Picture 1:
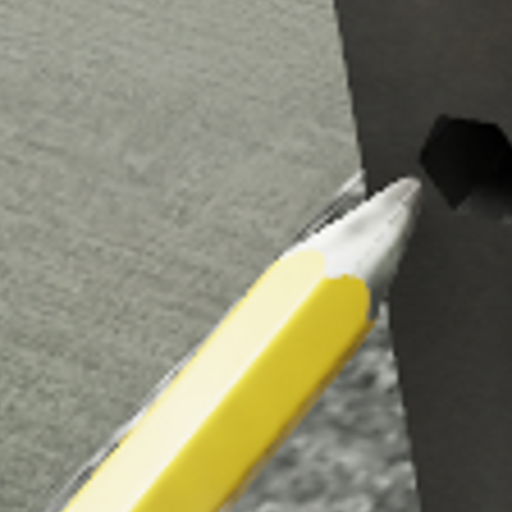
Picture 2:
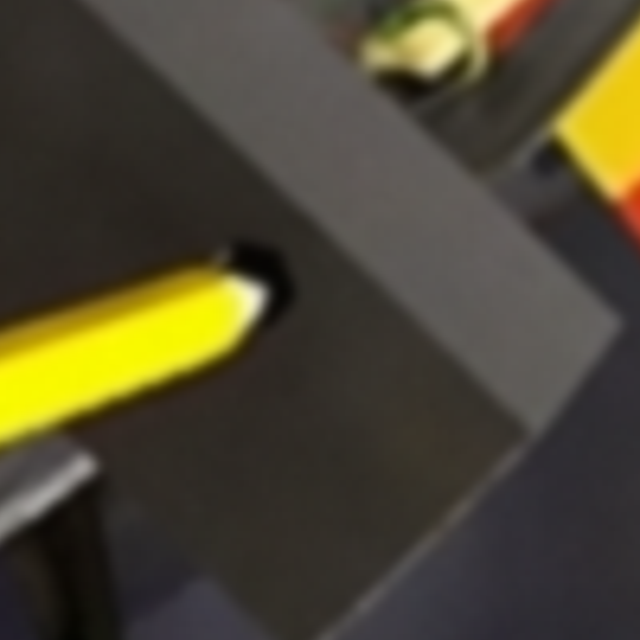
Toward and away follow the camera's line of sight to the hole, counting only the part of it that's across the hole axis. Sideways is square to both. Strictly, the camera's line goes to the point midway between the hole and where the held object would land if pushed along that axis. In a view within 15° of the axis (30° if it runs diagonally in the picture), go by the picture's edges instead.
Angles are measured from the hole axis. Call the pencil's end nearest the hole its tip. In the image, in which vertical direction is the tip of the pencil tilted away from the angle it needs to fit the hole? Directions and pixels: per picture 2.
Down

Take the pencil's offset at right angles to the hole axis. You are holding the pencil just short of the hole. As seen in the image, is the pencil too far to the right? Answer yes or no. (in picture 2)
Yes

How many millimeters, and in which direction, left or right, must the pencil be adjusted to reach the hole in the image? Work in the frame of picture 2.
2.0 mm, left

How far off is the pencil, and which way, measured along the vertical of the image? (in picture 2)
1.0 mm toward the top

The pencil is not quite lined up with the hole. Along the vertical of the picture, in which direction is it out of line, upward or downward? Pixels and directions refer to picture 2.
Upward

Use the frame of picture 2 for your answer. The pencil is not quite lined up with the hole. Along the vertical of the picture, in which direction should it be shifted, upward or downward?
Downward

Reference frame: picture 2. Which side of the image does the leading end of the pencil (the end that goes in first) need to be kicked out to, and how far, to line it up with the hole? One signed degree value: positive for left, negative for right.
4°
